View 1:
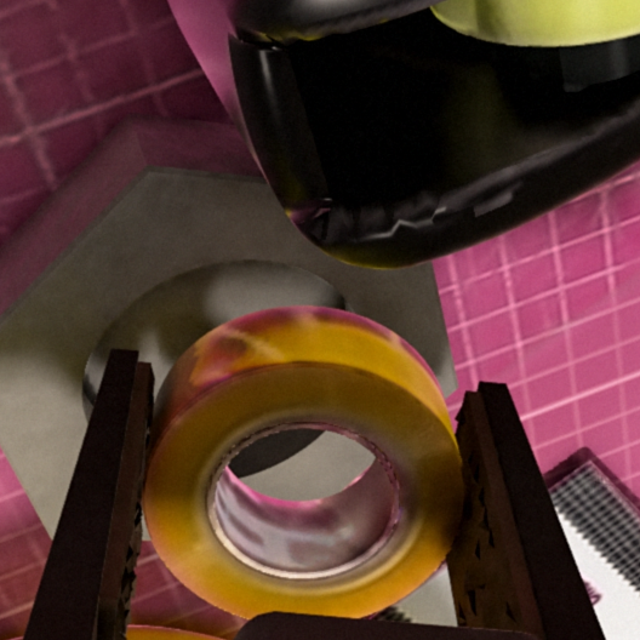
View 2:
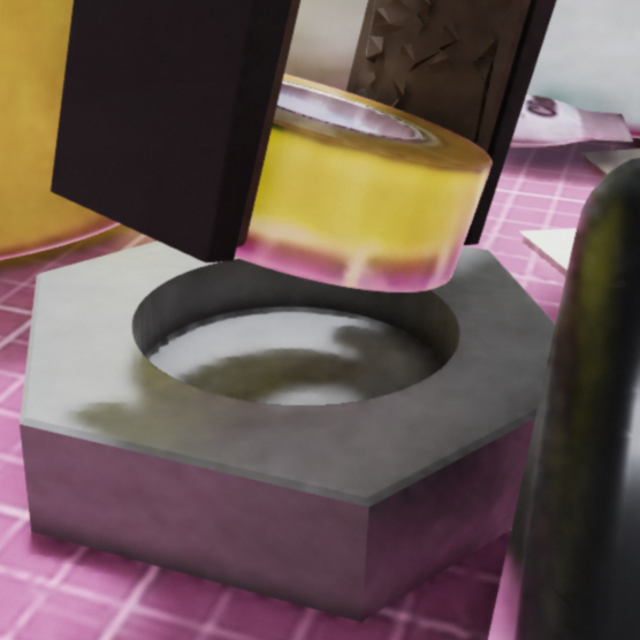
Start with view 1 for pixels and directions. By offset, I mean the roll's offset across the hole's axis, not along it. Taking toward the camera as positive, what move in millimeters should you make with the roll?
-1.1 mm
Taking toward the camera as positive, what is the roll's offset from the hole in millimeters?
1.1 mm
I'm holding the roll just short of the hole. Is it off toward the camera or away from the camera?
It's off toward the camera.
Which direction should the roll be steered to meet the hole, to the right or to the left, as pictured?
It should be steered to the left.
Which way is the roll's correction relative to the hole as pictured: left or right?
Left
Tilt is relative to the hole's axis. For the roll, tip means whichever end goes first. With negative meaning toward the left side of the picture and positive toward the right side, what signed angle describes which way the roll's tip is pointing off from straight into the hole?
+11°
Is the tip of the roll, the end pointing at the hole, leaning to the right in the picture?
Yes
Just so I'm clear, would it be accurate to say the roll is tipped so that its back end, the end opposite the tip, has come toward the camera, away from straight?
Yes
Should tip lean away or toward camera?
toward
